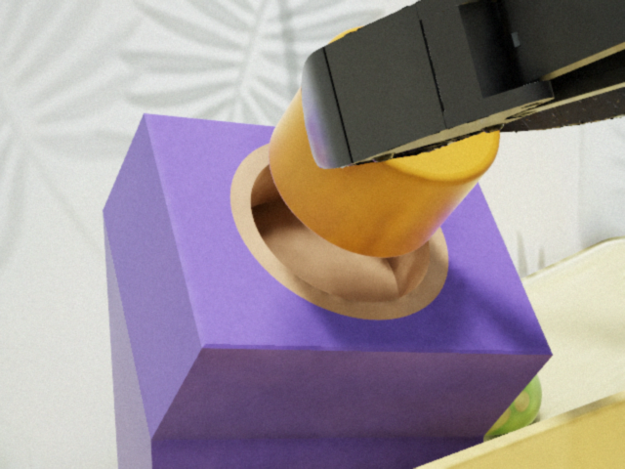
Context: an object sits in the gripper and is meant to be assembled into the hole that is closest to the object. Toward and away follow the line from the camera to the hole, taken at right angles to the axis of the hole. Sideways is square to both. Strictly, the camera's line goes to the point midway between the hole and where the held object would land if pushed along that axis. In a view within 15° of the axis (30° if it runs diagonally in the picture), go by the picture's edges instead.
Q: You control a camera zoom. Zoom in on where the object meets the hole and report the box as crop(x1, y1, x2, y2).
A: crop(200, 40, 500, 340)
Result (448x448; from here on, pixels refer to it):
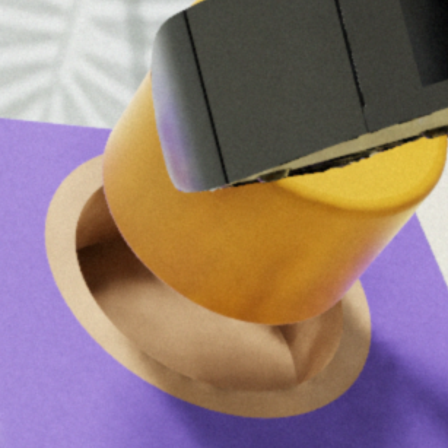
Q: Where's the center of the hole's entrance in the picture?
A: (211, 275)
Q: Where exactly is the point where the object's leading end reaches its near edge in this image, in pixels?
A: (176, 297)
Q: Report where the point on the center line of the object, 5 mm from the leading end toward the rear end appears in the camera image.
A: (241, 195)
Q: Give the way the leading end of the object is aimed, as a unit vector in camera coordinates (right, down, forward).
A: [-0.41, 0.56, 0.72]
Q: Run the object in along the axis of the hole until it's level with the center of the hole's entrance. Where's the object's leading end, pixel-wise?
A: (200, 259)
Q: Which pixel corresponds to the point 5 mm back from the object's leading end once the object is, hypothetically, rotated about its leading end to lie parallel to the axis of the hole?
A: (240, 193)
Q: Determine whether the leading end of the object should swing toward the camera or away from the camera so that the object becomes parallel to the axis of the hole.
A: toward
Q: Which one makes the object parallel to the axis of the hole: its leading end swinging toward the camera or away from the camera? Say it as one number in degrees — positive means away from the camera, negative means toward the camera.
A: -4
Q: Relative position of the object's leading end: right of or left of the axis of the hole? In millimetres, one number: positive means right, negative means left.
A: -3.5
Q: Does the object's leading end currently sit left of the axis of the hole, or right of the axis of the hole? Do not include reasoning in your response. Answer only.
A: left
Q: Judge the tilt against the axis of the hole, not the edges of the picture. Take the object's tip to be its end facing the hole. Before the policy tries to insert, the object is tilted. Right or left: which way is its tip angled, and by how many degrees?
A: Left, 4 degrees
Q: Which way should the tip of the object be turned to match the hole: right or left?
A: Right
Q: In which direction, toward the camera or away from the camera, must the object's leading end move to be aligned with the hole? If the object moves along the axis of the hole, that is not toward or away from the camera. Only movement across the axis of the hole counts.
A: toward
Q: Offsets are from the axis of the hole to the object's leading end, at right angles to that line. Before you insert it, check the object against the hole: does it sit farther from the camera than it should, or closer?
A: Farther
